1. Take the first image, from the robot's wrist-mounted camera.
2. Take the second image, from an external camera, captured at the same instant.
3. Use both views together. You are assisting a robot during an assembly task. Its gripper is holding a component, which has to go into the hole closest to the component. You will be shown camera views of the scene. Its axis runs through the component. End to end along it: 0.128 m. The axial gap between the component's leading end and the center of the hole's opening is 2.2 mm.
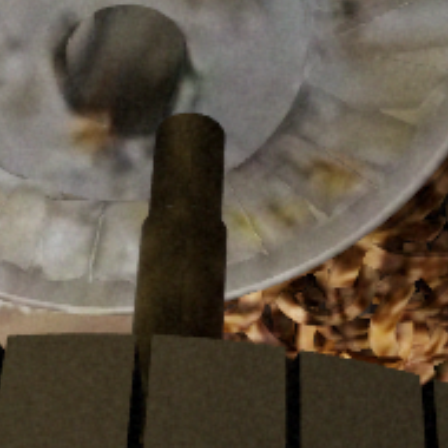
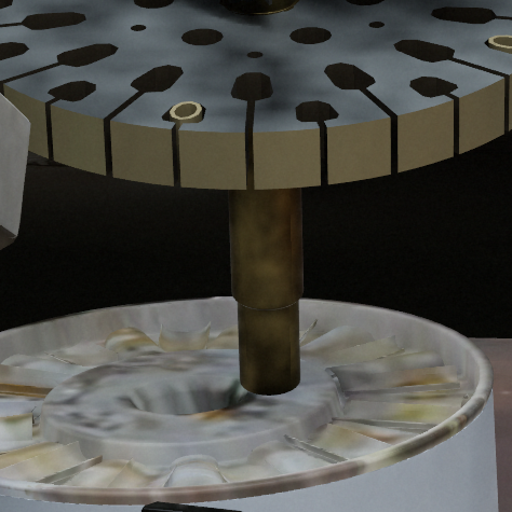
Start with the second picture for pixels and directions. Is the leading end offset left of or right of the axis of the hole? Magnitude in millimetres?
right, 17.9 mm
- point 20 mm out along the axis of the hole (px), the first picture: (131, 143)
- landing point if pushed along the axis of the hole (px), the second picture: (270, 390)
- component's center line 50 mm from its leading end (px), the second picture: (264, 174)
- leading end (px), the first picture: (190, 135)
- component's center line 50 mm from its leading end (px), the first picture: (174, 372)

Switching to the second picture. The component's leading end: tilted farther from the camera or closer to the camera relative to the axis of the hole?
farther

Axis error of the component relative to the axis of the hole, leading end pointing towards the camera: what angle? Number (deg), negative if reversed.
-12
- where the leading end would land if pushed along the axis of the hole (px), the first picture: (189, 128)
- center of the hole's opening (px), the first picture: (127, 69)
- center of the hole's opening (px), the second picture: (188, 394)

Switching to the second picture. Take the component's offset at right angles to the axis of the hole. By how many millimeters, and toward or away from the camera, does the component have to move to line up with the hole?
1.5 mm away from the camera.

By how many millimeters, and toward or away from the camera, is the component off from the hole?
1.5 mm toward the camera.
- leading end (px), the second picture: (270, 380)
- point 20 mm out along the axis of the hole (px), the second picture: (182, 306)
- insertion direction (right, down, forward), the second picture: [0.07, 0.95, 0.30]
